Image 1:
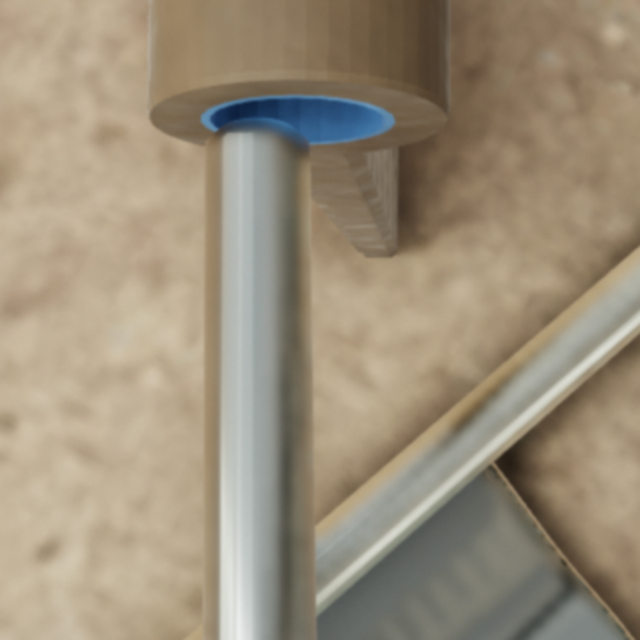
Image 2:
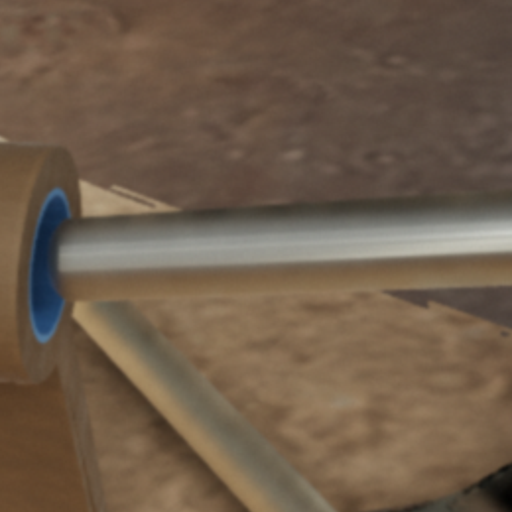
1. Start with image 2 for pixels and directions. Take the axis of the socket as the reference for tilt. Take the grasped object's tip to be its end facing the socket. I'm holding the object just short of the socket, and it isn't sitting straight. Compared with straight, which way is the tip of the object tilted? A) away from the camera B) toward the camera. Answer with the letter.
A
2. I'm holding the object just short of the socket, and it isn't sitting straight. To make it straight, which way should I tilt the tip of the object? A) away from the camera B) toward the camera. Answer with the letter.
B
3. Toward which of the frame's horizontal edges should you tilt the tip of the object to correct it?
Toward the top edge
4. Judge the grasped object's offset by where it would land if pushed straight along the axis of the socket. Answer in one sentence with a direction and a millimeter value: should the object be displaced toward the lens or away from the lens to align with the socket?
It should be displaced 4.3 mm away from the lens.
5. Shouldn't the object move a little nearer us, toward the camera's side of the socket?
No
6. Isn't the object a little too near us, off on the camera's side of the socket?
Yes
